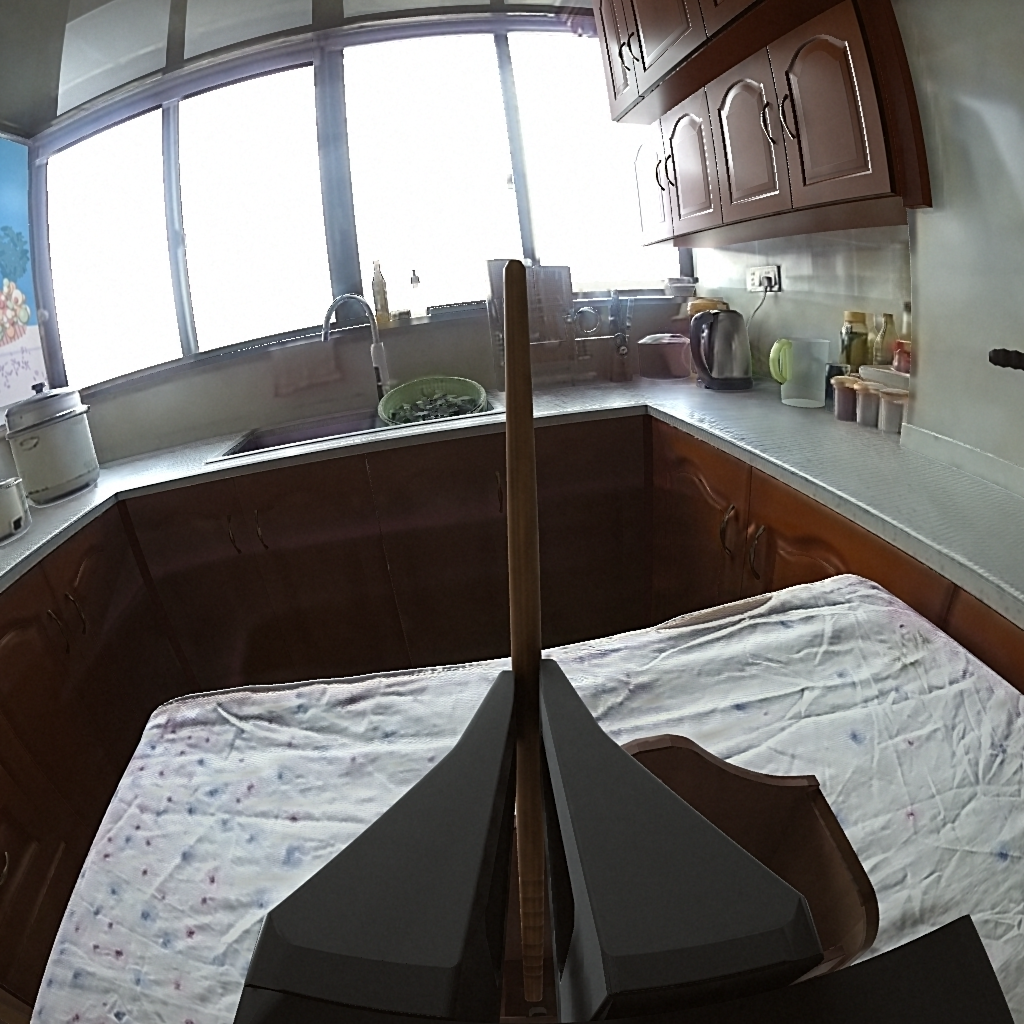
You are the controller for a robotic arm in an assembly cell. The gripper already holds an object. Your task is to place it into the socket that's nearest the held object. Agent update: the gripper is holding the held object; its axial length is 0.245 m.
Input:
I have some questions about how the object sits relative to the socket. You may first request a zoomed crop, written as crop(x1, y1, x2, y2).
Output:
crop(470, 924, 570, 1024)
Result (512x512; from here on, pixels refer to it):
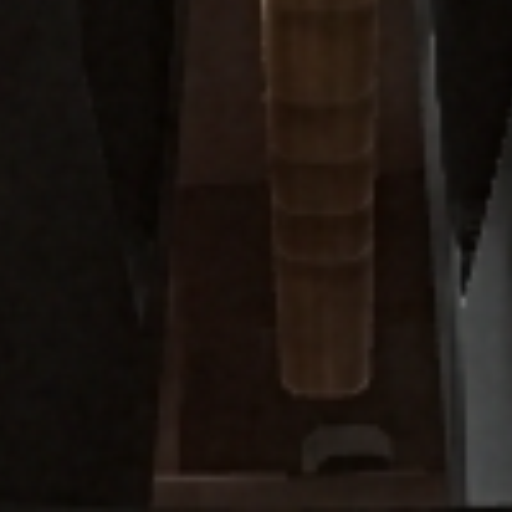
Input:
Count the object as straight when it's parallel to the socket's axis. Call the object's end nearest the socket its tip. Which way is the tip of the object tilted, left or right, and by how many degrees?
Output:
Left, 4 degrees
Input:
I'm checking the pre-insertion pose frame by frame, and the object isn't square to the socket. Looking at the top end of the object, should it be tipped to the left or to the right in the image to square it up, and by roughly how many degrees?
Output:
To the left, about 4°
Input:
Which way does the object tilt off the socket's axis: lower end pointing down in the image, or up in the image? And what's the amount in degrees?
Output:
8 degrees down
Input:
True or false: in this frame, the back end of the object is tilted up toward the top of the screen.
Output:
True
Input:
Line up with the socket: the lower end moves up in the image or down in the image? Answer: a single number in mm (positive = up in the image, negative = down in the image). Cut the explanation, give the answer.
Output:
-2
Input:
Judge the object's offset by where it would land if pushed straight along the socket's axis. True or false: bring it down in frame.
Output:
True
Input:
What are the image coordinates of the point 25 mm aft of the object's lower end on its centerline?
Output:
(322, 246)
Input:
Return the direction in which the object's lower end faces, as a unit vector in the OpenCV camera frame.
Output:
[0.03, 0.97, 0.25]
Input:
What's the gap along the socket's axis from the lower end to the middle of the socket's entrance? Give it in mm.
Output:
Can't tell exactly from nearly end-on: probably 10 to 38 mm. A look from the side would help.
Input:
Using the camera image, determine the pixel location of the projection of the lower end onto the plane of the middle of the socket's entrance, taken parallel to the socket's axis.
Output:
(352, 447)
